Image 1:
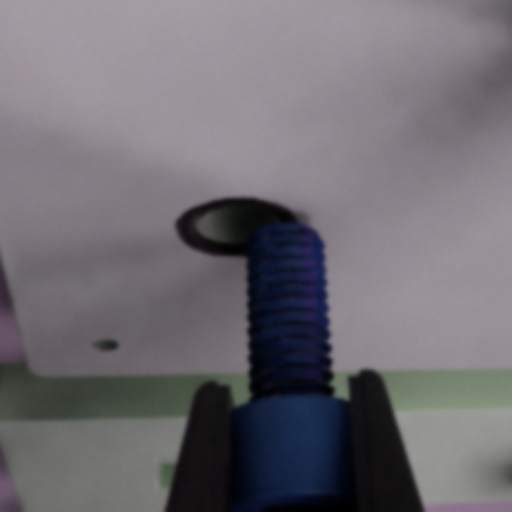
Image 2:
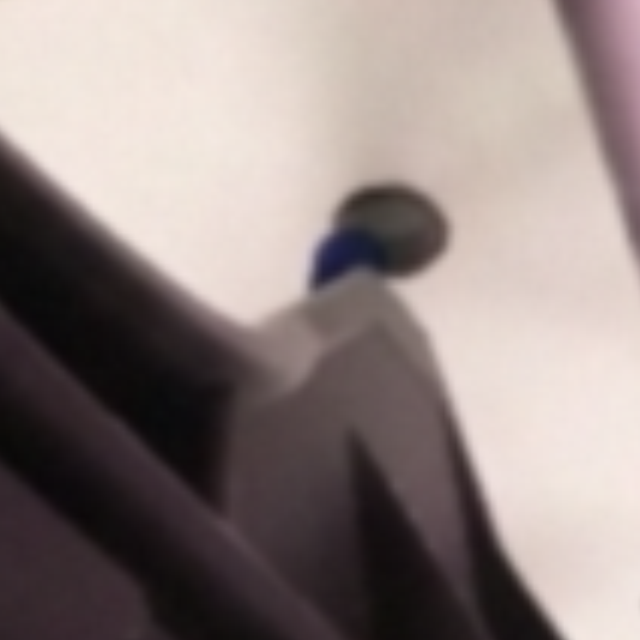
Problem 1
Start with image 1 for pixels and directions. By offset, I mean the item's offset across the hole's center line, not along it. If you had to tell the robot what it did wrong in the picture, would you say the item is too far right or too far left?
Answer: I'd say it's too far right.

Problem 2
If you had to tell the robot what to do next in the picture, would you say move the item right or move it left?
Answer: I'd say move it left.

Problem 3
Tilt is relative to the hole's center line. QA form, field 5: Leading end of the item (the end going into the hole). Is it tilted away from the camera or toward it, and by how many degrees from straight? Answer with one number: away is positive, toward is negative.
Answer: -3.2°
